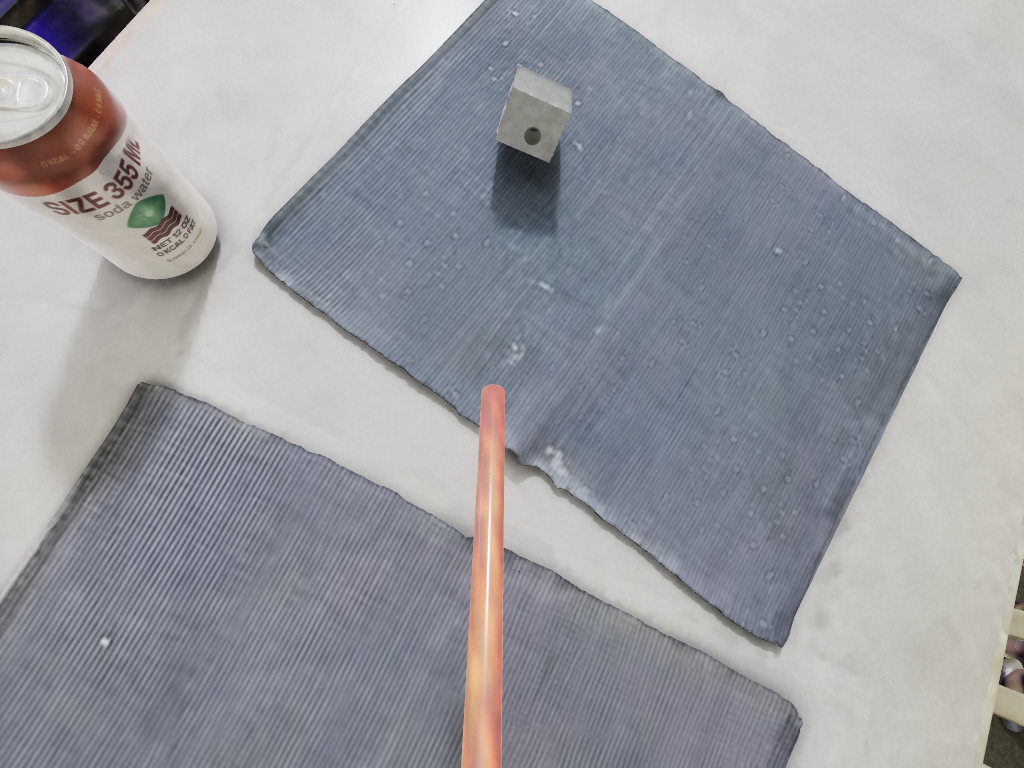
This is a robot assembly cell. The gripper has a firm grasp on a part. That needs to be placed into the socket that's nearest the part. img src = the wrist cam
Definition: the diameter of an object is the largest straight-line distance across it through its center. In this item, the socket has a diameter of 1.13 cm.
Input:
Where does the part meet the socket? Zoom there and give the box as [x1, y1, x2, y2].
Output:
[240, 0, 780, 540]
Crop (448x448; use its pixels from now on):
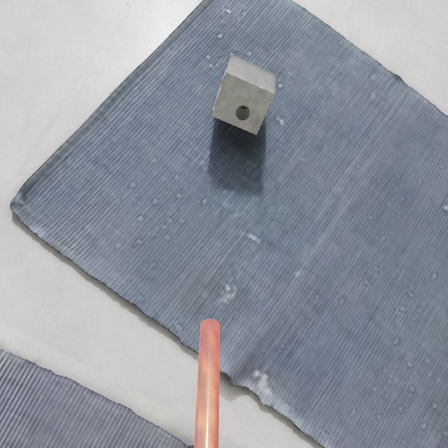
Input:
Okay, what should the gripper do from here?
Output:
Tilt the part's tail end 5.2° left and 2.4° away from the camera, pivoting on its leading end. Move the part 3 mm toward the camera. Then slide it straight in.
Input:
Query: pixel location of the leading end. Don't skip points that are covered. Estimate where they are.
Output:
(210, 324)
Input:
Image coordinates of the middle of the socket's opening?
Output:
(242, 113)
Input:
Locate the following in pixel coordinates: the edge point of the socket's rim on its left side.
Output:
(235, 111)
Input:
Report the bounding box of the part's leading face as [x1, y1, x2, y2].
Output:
[200, 318, 219, 331]
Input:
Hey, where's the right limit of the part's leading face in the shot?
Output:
(219, 325)
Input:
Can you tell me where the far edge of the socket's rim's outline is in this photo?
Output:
(241, 120)
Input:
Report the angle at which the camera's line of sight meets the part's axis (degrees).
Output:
49.1
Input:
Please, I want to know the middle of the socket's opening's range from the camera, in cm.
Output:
34.7 cm
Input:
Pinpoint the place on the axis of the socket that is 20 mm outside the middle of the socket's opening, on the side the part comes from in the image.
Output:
(240, 124)
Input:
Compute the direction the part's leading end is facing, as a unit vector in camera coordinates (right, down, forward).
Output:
[0.00, -0.75, 0.67]
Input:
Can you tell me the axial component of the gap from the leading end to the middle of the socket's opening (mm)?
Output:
214
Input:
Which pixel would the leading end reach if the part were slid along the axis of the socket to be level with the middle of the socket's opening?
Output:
(242, 116)
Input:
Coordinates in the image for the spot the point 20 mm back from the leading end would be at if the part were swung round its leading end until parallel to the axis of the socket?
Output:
(204, 362)
